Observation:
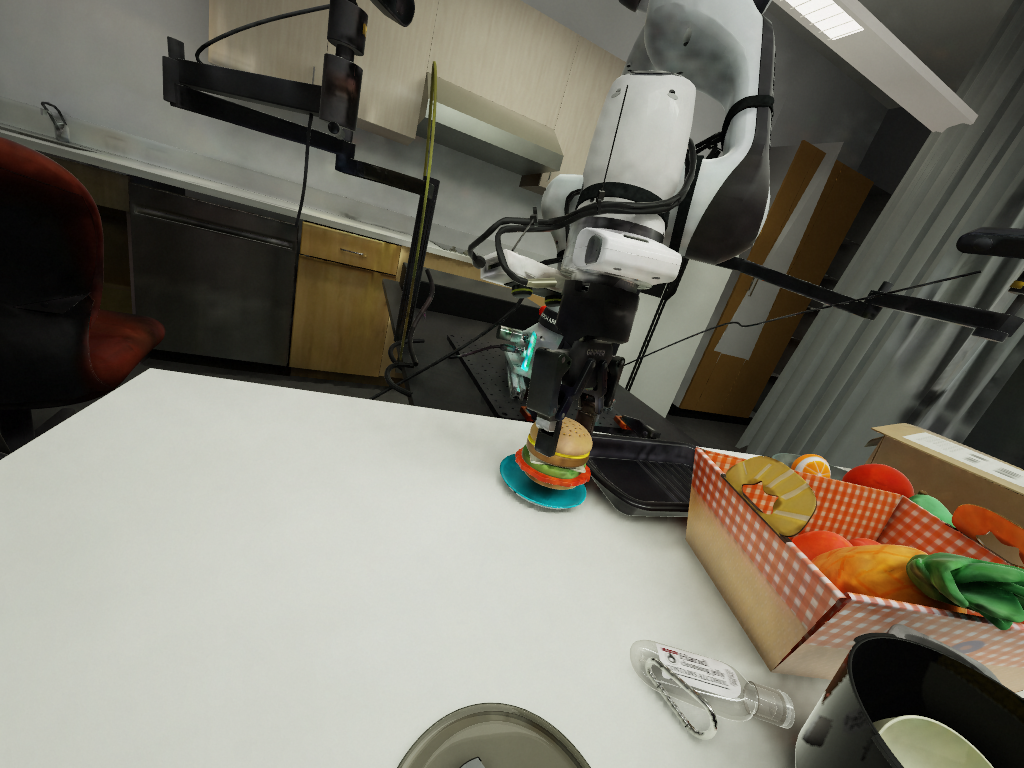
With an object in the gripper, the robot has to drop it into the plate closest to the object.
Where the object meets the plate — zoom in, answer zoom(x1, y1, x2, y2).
zoom(450, 380, 620, 550)
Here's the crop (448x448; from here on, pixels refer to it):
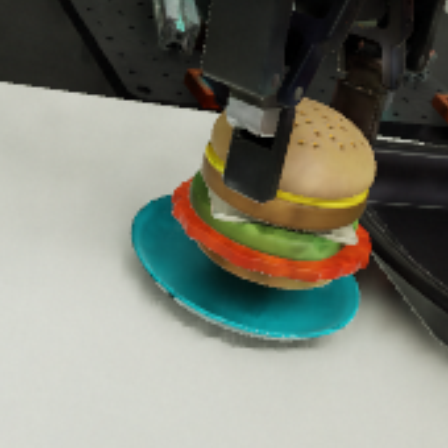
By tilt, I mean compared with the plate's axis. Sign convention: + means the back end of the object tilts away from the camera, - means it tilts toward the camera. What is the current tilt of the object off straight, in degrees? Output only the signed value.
+2.7
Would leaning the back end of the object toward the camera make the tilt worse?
No
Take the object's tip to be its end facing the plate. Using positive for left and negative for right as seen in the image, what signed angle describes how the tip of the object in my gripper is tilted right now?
-4.0°
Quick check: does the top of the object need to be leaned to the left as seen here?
No.
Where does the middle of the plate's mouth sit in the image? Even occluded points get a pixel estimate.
(246, 257)
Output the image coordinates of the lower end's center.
(264, 249)
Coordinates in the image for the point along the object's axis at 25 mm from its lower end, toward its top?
(279, 196)
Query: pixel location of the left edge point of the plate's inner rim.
(141, 216)
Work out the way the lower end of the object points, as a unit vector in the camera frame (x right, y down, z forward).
[-0.22, 0.94, 0.27]
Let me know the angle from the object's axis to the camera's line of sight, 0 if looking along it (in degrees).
63.1
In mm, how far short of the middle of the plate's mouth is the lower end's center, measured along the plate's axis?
8.1 mm
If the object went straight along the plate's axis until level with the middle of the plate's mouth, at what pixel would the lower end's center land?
(258, 265)
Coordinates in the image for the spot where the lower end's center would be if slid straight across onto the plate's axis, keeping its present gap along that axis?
(251, 241)
